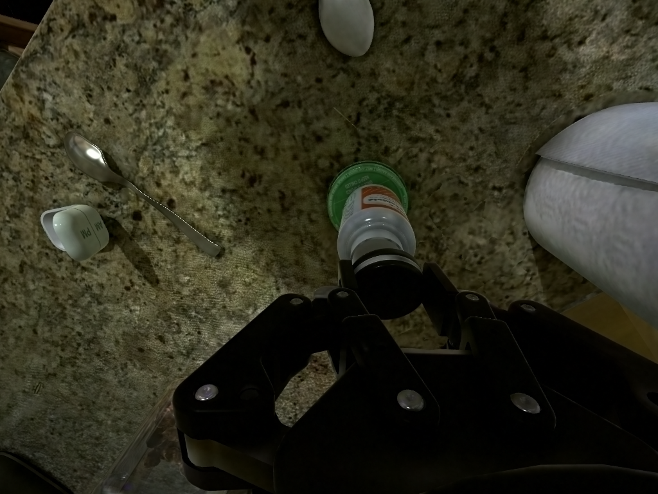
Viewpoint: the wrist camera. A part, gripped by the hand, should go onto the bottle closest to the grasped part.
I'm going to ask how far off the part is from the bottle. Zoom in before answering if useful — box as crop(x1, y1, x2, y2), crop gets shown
crop(320, 210, 460, 350)
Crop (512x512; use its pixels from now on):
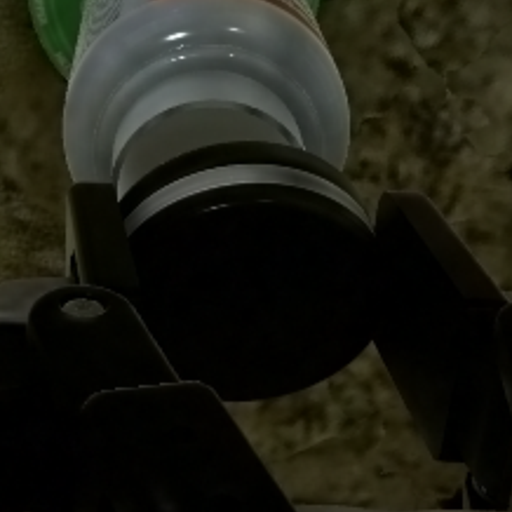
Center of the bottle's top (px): (210, 194)
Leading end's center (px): (234, 244)
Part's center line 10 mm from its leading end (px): (243, 290)
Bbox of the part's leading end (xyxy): [103, 139, 368, 337]
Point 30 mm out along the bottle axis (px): (221, 292)
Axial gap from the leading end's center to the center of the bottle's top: 8.3 mm
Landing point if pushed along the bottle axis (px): (231, 220)
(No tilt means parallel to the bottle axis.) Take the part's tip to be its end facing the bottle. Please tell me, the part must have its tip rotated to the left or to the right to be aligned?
To the right.
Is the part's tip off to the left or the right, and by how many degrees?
The left, 2°
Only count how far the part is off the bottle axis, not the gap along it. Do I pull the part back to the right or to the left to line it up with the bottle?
left
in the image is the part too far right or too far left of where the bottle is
too far right
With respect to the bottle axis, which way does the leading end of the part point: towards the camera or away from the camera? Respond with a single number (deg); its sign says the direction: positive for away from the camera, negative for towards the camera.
-14
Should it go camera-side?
Yes.
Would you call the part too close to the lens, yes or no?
No
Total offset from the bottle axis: 5.6 mm
